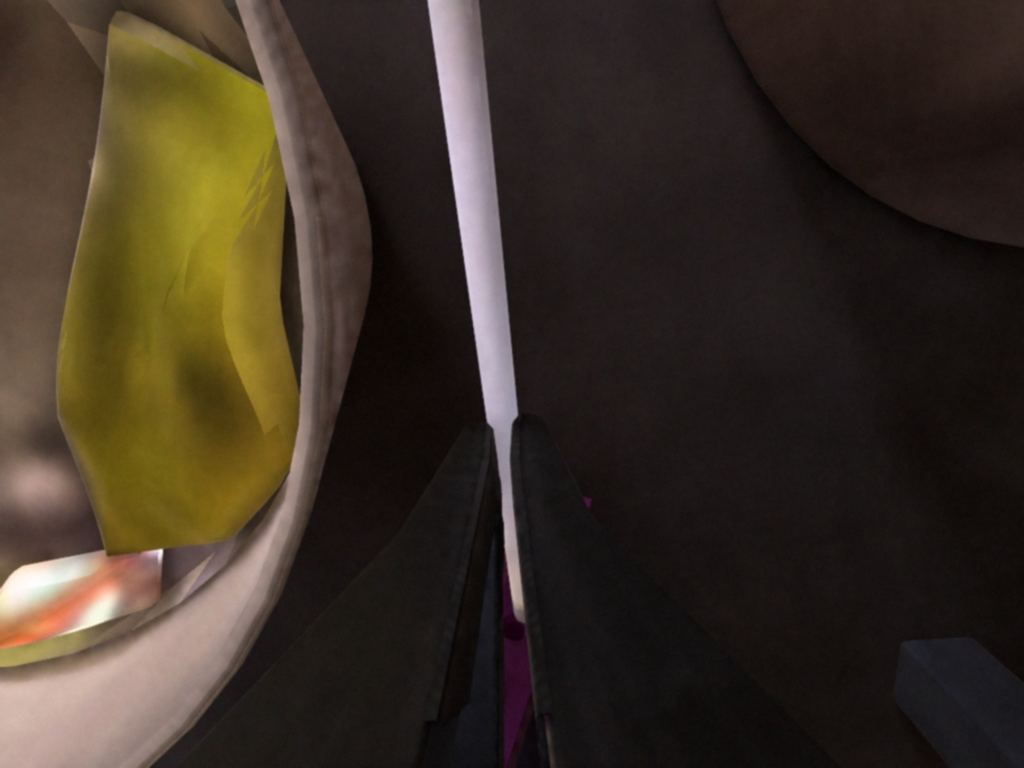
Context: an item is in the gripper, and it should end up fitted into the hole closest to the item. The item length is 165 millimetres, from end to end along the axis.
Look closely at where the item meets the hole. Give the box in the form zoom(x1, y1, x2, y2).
zoom(480, 570, 580, 670)
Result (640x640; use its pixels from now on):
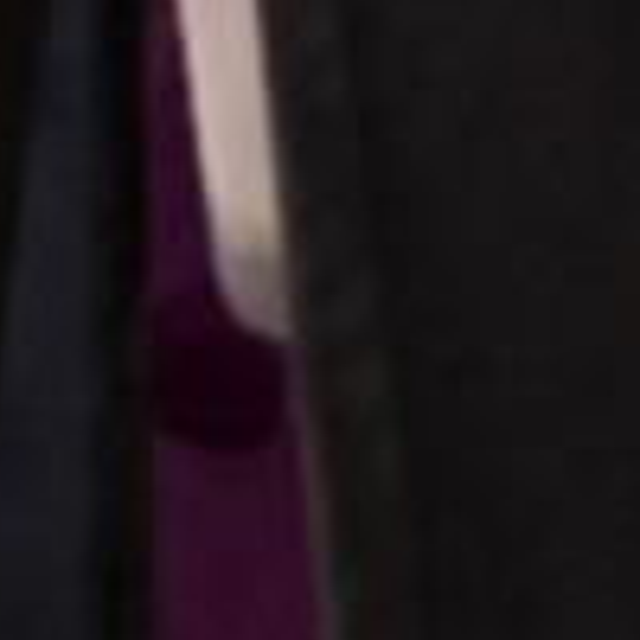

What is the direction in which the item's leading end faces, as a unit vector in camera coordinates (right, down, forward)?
[0.06, 0.69, 0.72]

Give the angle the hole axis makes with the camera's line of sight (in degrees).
20°

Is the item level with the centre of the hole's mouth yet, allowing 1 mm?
no

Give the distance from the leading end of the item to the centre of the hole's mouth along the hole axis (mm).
4.3 mm

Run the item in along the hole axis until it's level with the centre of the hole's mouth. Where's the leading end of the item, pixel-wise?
(290,318)

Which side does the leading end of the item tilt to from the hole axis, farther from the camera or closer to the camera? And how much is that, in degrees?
Can't tell exactly from this view: probably between 20° closer and 11° farther. I'd look again from closer, or from another side.

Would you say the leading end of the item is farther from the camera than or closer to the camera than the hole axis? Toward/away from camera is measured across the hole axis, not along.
farther

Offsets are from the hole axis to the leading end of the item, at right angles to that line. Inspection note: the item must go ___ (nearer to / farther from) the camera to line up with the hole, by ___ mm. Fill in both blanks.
Nearer to, 1.9 mm

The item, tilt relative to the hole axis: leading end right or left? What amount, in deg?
Can't tell exactly from this view: somewhere between 11° left and 21° right. I'd look again from closer, or from another side.
